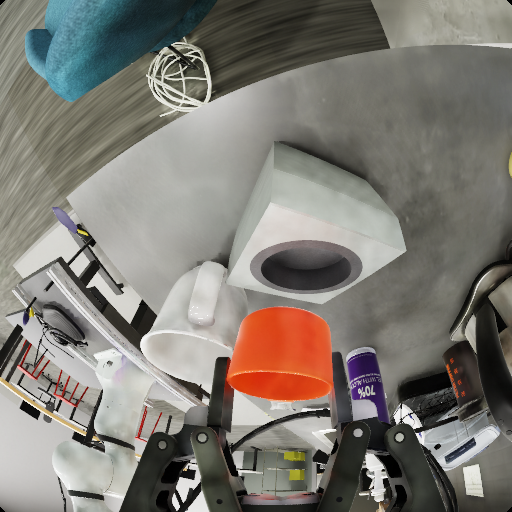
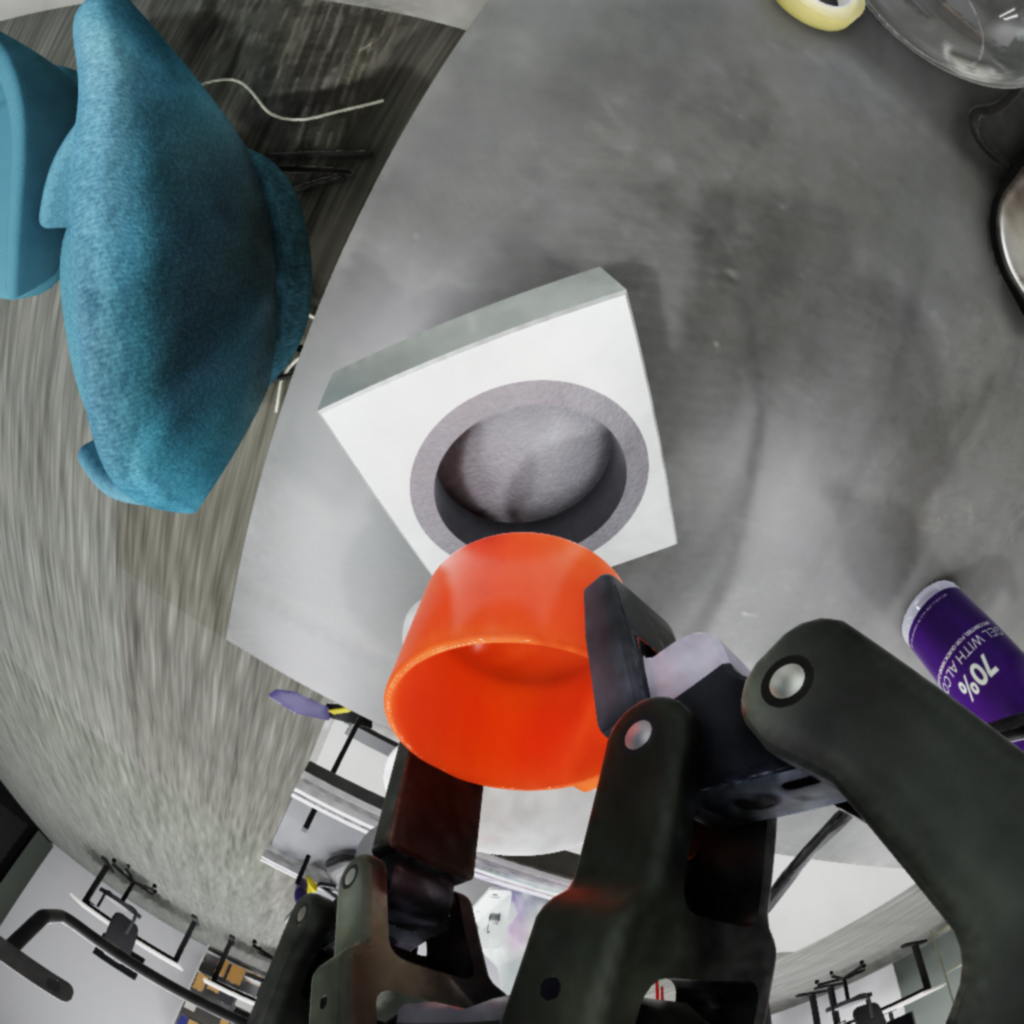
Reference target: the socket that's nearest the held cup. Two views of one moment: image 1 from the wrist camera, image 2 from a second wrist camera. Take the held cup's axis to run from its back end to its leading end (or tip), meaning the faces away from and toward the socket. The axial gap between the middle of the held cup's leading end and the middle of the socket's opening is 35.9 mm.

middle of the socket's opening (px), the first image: (306, 272)
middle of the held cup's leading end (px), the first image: (285, 329)
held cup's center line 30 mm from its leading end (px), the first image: (280, 379)
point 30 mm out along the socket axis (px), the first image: (305, 319)
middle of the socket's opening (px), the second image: (532, 490)
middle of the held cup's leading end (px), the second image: (527, 612)
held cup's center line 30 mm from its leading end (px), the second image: (518, 709)
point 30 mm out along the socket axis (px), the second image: (551, 567)
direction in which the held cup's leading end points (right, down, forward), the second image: [0.08, -0.51, 0.86]
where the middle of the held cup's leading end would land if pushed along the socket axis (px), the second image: (510, 516)
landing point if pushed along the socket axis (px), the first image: (288, 273)
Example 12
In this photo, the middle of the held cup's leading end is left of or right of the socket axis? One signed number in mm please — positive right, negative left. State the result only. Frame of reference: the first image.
-11.2
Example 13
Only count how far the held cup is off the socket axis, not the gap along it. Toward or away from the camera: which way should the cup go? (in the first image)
Toward the camera
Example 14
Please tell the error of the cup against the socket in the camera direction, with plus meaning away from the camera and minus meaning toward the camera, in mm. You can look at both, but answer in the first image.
+1.9 mm
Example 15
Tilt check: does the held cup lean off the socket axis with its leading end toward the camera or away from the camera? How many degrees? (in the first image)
away, 15.5°
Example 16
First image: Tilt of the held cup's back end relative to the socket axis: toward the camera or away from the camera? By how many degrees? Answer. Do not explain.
toward, 15.5°
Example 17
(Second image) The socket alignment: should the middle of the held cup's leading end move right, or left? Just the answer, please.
right
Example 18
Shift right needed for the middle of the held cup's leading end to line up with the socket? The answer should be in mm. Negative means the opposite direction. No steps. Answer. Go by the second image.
8.0
